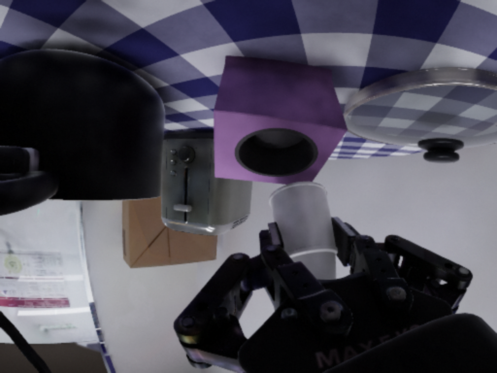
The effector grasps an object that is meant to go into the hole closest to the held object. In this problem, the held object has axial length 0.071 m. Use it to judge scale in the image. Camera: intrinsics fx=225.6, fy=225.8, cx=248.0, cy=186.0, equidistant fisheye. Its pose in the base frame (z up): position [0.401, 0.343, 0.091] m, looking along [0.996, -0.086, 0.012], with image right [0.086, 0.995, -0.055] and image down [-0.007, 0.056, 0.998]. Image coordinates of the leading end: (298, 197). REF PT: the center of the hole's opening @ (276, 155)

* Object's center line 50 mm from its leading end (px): (308, 260)
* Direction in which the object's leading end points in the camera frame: [-0.05, -0.83, 0.55]
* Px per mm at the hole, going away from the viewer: 0.9
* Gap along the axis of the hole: 16.2 mm
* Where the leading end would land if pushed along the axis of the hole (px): (297, 179)
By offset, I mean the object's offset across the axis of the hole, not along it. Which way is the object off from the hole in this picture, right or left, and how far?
Right, 14.5 mm
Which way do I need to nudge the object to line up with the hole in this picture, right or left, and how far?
Left, 14.5 mm
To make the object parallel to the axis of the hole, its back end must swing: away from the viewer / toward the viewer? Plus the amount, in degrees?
Away, 4 degrees
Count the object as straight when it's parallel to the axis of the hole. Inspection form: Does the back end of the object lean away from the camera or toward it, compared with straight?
The back end leans 4° toward the camera.
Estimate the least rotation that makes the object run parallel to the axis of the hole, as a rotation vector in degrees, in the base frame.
[5, 4, 3]
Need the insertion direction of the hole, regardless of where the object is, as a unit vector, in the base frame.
[0.49, -0.04, -0.87]
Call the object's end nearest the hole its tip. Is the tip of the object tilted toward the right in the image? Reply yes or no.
no
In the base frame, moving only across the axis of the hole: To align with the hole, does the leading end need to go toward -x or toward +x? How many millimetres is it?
-x, 27.6 mm
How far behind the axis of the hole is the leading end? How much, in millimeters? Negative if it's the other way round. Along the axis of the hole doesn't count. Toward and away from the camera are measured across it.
33.3
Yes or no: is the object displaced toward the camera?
No
